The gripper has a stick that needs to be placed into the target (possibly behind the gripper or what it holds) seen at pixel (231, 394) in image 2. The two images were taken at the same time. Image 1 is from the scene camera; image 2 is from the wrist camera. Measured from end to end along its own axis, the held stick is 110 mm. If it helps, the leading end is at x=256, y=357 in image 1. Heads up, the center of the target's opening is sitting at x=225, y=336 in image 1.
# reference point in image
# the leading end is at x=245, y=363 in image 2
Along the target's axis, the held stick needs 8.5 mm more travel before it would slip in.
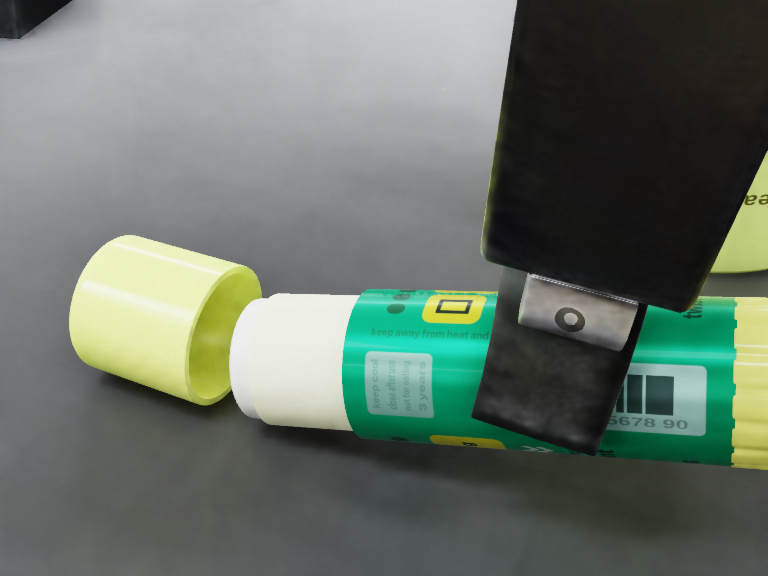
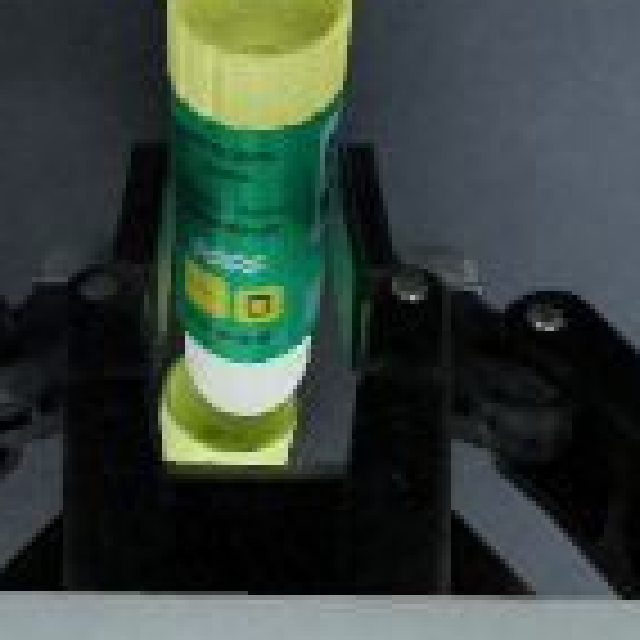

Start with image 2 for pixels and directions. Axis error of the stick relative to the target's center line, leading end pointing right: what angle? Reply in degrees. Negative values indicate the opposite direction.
5
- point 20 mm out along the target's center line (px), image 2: x=244, y=330
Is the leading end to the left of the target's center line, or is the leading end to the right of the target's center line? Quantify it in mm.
1.8 mm right
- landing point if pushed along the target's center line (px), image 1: x=220, y=346
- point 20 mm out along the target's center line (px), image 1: x=309, y=362
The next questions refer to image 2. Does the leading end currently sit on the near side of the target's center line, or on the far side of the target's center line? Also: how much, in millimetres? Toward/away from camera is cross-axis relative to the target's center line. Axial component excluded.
1.8 mm to the far side
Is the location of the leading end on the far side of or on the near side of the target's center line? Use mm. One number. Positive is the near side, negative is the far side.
-1.8
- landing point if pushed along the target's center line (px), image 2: x=240, y=390
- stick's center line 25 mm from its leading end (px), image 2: x=248, y=298
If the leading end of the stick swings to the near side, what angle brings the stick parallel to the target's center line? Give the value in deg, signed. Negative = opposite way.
13
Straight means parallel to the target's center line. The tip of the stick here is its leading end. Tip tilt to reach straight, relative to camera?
13° toward the camera.
